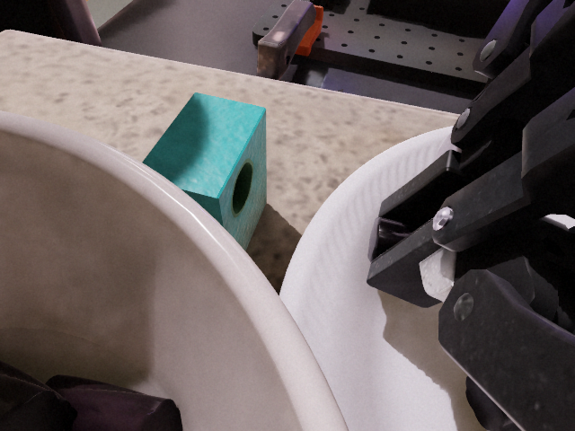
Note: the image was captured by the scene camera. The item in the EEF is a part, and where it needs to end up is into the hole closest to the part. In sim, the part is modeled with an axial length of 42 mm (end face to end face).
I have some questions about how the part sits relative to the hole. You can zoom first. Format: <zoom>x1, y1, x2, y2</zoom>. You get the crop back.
<zoom>230, 110, 450, 330</zoom>
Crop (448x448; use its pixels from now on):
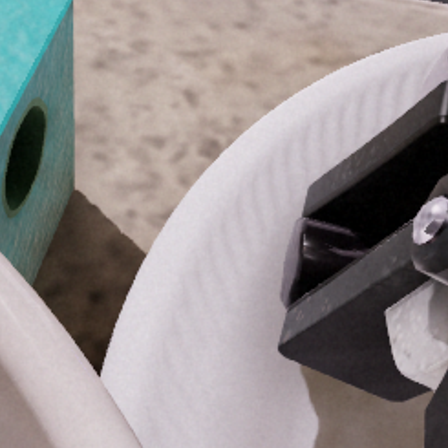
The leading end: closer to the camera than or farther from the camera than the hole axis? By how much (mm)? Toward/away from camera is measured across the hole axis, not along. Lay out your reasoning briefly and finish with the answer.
Leading end at (286, 260), hole at (25, 158)
Gap along the axis ≈ 42.6 mm
Pushed straight in, it lands at (30, 193)
Its miss has a component of 13.5 px farther from the camera
Scale that way ≈ 1.65 px/mm
Offset = 13.5 / 1.65 = 8.2 mm
=> Farther, 8.2 mm
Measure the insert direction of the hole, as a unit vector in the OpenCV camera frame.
[-0.96, -0.25, 0.14]
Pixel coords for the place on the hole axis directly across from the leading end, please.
(300, 228)
